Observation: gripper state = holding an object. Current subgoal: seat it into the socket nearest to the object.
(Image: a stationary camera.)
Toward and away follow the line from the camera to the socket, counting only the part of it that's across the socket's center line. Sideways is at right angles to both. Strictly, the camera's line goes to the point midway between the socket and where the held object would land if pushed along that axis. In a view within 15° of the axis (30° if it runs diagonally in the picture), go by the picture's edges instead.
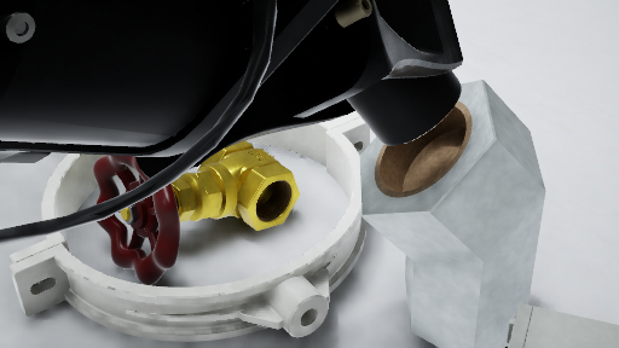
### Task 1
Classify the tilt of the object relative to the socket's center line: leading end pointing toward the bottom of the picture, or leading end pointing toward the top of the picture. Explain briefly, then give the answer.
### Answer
Leading end at (421, 114)
10 mm back along its center line: (401, 87)
If it were straight, that would be at (400, 92)
The difference has a component of 4.4 px toward the top of the picture
At about 3.64 px/mm, that's 4.4 / 3.64 = 1.2 mm
Its tail end leans asin(1.2 / 10) = 7° that way, so its leading end points toward the bottom of the picture
Answer: Down
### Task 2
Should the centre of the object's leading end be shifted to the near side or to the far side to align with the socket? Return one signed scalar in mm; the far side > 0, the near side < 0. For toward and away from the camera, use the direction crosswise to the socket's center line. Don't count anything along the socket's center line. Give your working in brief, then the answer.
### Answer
Leading end at (421, 114), socket at (421, 147)
Gap along the axis ≈ 9.8 mm
Pushed straight in, it lands at (441, 134)
Its miss has a component of 4.9 px to the near side
Scale that way ≈ 1.96 px/mm
Offset = 4.9 / 1.96 = 2.5 mm
Answer: +2.5
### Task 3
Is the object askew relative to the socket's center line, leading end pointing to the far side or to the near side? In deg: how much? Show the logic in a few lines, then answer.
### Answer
If it were straight, the object would be seen about 57° from end-on
It's seen about 67° from end-on
Its tail end leans 67 - 57 = 10° to the far side, so its leading end points to the near side
Answer: Near side, 10 degrees
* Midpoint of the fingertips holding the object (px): (399, 52)
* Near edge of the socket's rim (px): (443, 170)
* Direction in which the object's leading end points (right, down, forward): [0.60, 0.71, 0.37]
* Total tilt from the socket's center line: 12 degrees
